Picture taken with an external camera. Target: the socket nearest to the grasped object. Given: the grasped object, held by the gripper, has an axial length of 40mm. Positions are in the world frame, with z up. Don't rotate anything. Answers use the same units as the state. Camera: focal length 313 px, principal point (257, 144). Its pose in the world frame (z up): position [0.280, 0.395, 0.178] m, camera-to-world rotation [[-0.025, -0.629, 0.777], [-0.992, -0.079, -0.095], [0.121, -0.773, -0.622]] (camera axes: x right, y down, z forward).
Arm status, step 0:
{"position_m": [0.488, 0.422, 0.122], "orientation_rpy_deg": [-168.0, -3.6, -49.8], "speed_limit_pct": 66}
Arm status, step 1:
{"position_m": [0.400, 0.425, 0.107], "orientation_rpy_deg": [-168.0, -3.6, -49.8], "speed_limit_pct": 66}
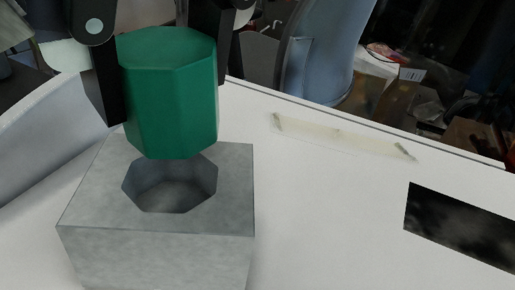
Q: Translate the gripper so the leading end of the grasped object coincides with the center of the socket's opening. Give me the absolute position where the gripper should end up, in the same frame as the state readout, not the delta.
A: [0.387, 0.425, 0.091]
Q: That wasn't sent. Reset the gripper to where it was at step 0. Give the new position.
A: [0.488, 0.422, 0.122]
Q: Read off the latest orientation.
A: [-168.0, -3.6, -49.8]
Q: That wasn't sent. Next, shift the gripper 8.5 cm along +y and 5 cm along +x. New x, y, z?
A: [0.450, 0.510, 0.107]
